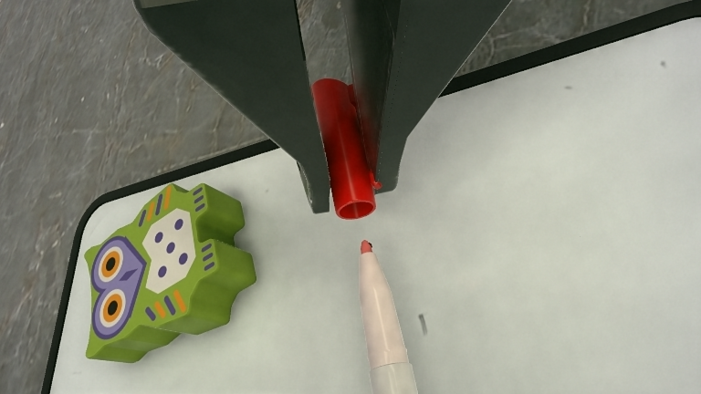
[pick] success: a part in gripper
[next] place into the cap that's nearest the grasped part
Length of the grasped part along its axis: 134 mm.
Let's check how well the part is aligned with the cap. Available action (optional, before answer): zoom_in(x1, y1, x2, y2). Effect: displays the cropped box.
zoom_in(270, 160, 450, 340)
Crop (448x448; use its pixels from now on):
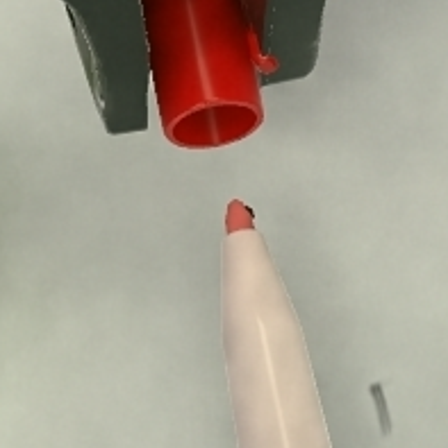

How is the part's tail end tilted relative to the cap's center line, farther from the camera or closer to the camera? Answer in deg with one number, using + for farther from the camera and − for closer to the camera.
-1

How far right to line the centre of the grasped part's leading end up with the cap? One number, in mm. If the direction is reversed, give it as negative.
-0.5

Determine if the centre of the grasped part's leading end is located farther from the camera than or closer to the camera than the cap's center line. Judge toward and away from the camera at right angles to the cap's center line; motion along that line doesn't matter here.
farther

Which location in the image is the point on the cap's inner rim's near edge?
[210, 106]

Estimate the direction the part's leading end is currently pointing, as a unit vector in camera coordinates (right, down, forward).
[-0.17, -0.86, 0.49]

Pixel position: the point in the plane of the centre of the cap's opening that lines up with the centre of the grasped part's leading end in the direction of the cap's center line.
[225, 152]

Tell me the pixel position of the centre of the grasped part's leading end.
[235, 200]

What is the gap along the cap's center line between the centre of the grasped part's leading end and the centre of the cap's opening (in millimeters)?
5.7 mm

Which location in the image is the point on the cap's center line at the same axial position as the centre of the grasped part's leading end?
[225, 175]

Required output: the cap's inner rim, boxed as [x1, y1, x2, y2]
[172, 104, 257, 145]

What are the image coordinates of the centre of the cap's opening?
[214, 125]
